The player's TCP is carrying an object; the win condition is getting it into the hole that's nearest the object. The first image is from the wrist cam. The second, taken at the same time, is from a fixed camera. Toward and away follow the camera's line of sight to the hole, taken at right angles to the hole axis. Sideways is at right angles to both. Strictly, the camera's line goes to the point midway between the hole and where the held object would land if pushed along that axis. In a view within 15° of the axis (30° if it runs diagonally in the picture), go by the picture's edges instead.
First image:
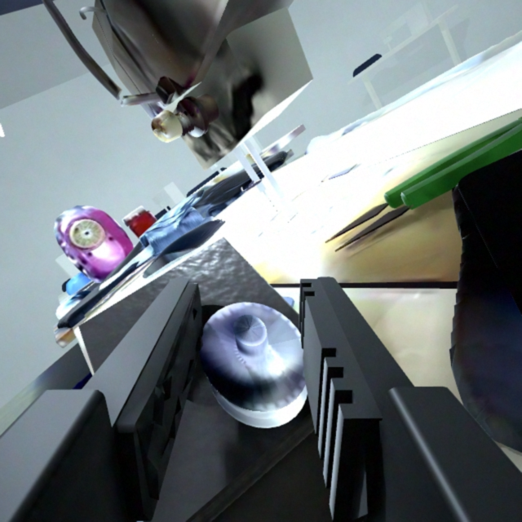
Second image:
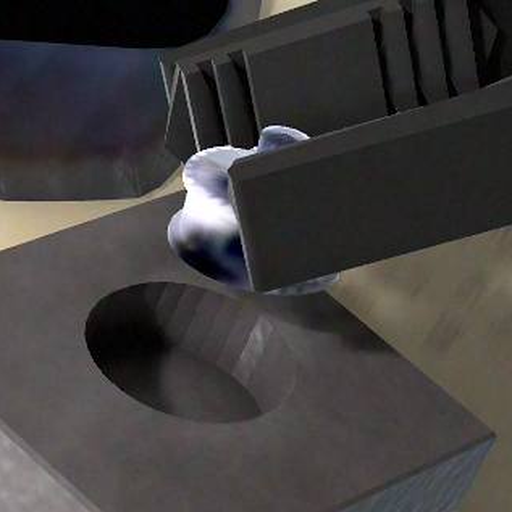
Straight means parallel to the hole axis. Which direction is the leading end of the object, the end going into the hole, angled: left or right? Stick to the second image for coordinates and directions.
right
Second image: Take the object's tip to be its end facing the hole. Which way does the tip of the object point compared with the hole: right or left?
Right
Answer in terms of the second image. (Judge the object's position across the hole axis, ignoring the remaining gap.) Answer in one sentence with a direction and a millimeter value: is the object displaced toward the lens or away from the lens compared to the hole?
It is displaced 16.5 mm away from the lens.
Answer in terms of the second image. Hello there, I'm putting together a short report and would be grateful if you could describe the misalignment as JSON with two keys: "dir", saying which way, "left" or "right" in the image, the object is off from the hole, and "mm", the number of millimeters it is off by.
{"dir": "right", "mm": 1.8}
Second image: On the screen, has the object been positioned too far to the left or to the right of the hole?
It has been positioned too far to the right.
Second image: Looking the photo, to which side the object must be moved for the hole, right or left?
Left
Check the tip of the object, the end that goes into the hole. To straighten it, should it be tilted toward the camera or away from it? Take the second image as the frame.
Away from it
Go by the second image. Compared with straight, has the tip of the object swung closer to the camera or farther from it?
closer
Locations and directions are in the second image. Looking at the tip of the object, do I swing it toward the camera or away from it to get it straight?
Away
